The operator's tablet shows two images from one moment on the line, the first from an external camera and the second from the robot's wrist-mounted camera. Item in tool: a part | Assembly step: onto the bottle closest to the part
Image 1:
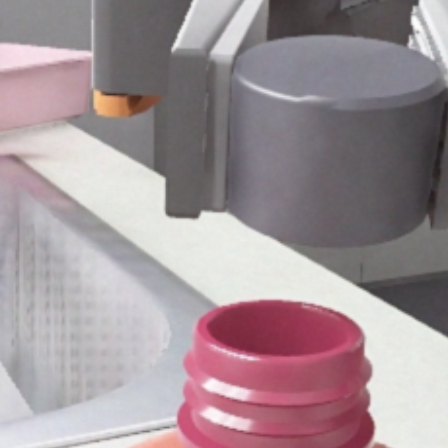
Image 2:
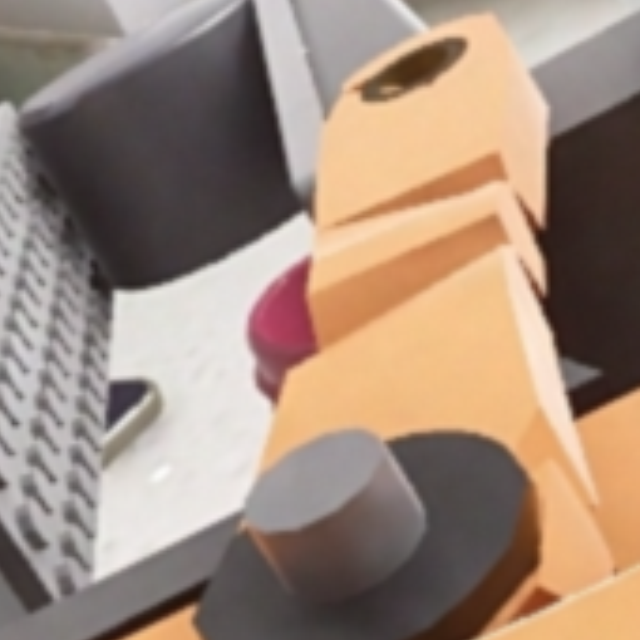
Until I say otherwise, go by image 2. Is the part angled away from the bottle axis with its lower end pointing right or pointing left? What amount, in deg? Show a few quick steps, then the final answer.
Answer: Lower end at [233, 218]
10 mm back along its center line: [180, 125]
If it were straight, that would be at [183, 129]
The difference has a component of 1.2 px left
At about 10.98 px/mm, that's 1.2 / 10.98 = 0.1 mm
Its top leans asin(0.1 / 10) = 1° that way, so its lower end points right
Final answer: 1° right
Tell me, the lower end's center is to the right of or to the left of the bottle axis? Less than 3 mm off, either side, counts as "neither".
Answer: left
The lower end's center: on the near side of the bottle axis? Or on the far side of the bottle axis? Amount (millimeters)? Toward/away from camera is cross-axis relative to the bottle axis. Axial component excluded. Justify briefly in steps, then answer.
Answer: Image 2: lower end at [233, 218], bottle at [341, 287]
Image 1: lower end at [324, 202], bottle at [278, 327]
Let g be the gap along the axis, d the offset away from image 2's camera, and s the offset to the right in image 2
s ≈ -5.9 mm
In image 2 it looks 10.1 mm out along the axis: 0.9 g + 0.44 d + 0.01 s = 10.1
In image 1 it looks 16.5 mm out along the axis: 0.93 g - 0.37 d - 0.03 s = 16.5
Solving: g = 14.7 mm, d = -7.1 mm
Final answer: 7.1 mm to the near side
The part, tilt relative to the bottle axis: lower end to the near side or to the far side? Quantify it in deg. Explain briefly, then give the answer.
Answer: If it were straight, the part would be seen about 67° from end-on
It's seen about 78° from end-on
Its top leans 78 - 67 = 11° to the far side, so its lower end points to the near side
Final answer: 11° to the near side
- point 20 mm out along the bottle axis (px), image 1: [284, 175]
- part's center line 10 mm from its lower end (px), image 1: [331, 130]
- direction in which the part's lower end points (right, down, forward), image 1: [0.01, 0.87, 0.49]
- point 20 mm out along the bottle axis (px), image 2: [249, 119]
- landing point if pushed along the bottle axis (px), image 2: [304, 344]
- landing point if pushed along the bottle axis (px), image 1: [319, 309]
